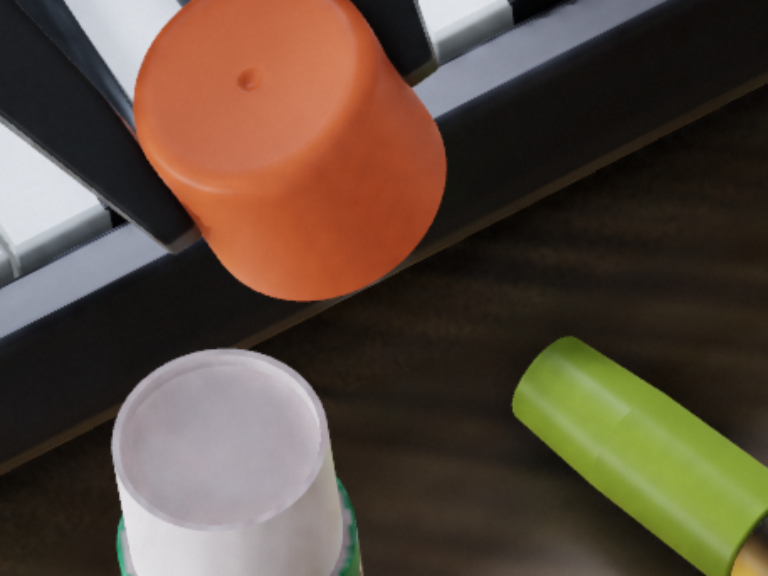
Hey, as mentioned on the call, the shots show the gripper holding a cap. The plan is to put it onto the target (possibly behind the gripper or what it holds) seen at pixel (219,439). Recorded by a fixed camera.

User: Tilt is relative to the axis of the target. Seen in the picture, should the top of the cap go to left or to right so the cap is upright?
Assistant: right
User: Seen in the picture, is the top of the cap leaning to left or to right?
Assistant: left
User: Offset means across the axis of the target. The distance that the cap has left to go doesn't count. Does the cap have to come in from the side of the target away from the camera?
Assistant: Yes
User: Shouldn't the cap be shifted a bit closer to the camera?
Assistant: Yes
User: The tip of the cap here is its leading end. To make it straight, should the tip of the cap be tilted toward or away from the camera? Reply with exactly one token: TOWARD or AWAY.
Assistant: TOWARD
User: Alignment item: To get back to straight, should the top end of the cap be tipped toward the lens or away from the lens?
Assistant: The top end should be tipped 4° away from the lens.
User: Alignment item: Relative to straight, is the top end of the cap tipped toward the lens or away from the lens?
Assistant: The top end is tipped 4° toward the lens.
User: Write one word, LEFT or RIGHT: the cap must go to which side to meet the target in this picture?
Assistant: LEFT
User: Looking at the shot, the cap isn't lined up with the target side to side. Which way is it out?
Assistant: Right
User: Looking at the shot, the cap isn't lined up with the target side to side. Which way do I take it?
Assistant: Left
